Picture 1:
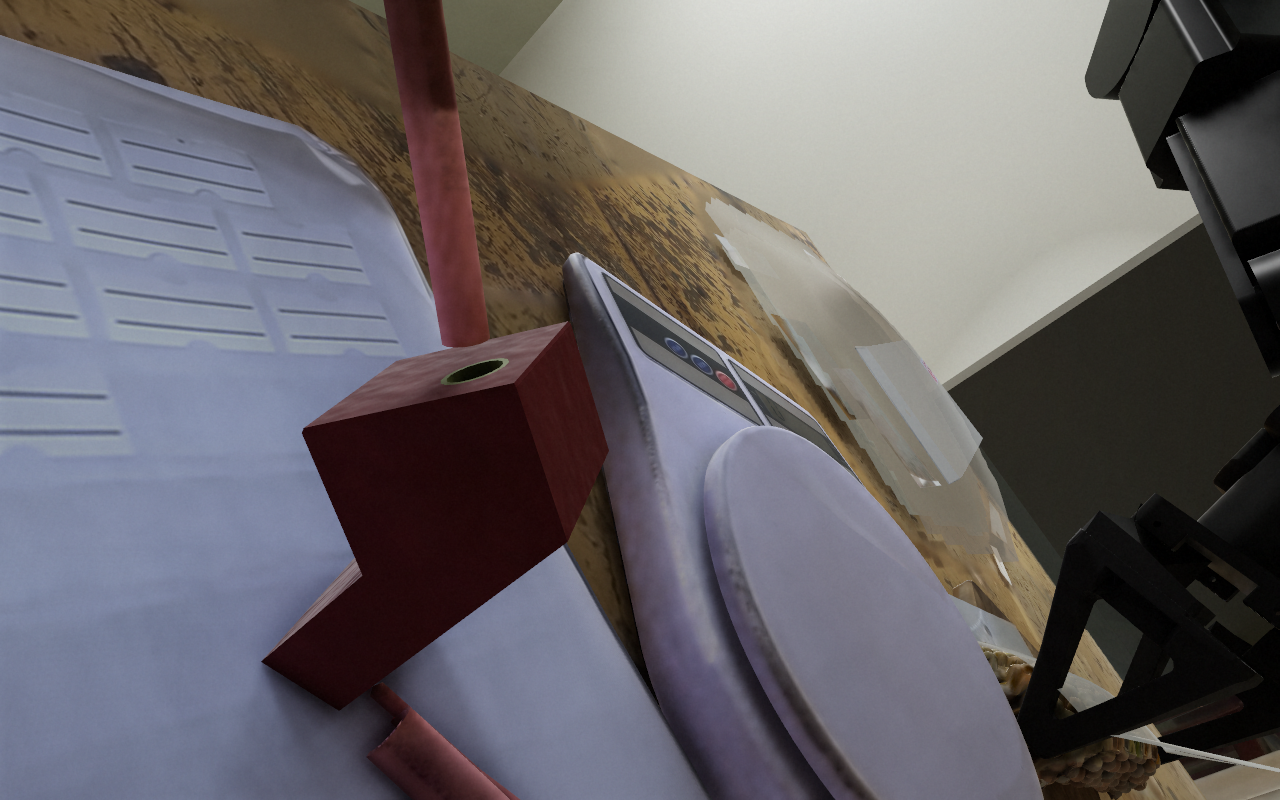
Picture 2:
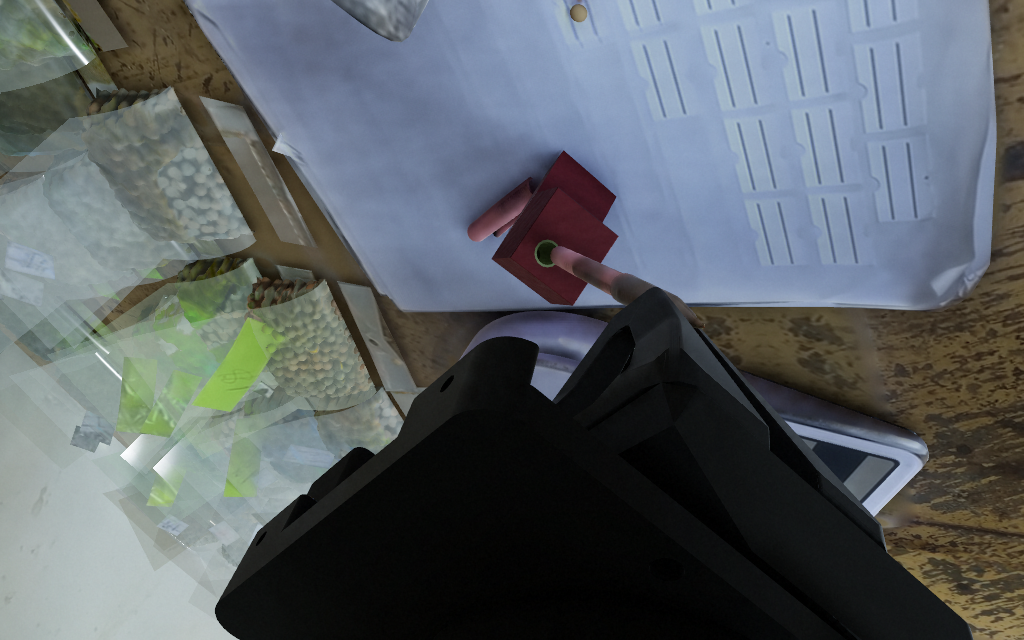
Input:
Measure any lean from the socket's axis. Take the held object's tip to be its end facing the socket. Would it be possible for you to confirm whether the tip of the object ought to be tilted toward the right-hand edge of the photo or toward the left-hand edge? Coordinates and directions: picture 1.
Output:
It ought to be tilted toward the right-hand edge.
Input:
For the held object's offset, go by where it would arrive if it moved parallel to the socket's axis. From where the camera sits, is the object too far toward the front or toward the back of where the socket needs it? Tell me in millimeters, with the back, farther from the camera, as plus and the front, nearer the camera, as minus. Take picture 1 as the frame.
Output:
+3.2 mm
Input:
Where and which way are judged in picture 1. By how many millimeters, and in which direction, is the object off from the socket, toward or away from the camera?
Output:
3.2 mm away from the camera
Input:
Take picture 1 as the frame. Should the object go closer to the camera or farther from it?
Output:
Closer
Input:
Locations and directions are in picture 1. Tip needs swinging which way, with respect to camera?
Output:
Toward the camera.
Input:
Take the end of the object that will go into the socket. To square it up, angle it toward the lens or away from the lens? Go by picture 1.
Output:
Toward the lens
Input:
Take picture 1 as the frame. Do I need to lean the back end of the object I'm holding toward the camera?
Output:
No.
